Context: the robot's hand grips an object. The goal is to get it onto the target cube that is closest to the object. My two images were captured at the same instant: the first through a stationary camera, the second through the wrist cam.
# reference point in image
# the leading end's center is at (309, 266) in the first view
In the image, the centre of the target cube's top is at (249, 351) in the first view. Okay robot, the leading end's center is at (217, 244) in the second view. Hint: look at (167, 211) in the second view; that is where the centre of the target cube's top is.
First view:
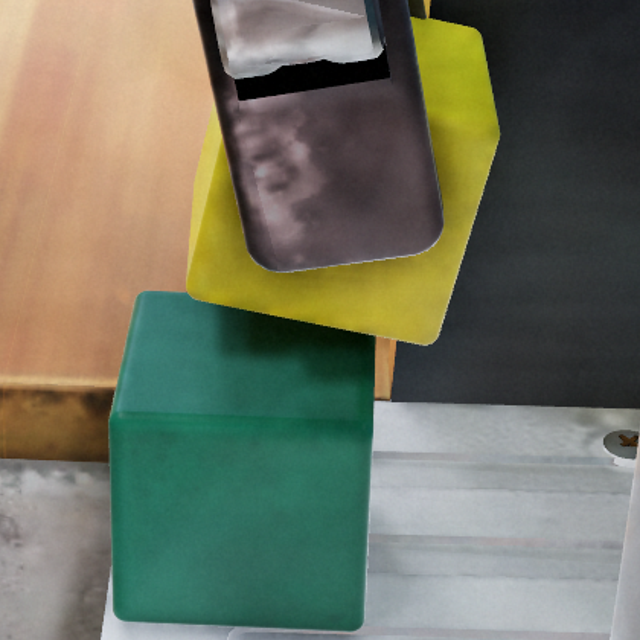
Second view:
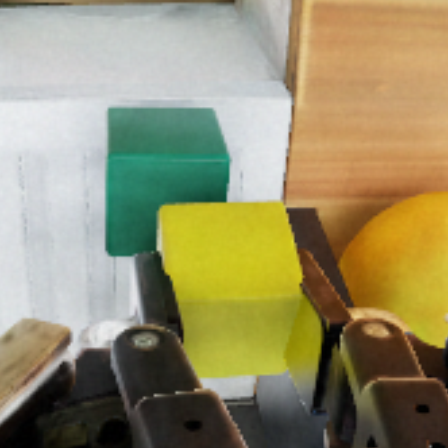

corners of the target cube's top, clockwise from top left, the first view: (137, 281), (377, 295), (373, 429), (109, 413)
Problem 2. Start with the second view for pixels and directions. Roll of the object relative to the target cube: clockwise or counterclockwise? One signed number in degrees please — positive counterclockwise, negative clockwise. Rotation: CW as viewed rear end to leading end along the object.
2.2
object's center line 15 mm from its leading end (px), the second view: (224, 292)
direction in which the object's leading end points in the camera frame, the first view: [-0.22, 0.87, 0.45]
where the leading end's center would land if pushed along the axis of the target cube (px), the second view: (214, 232)
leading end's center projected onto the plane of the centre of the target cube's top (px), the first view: (307, 302)
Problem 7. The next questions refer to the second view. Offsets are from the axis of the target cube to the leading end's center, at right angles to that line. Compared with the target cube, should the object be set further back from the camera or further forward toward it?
Further forward
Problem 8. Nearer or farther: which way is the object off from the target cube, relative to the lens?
Farther
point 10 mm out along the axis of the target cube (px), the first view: (252, 276)
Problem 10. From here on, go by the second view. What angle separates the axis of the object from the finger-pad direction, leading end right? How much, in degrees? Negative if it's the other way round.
0.3
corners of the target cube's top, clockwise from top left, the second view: (107, 157), (233, 159), (221, 260), (105, 259)
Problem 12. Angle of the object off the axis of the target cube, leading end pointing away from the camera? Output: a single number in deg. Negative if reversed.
-10.4
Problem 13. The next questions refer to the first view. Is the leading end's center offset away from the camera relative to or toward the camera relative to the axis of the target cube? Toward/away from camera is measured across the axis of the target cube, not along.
away
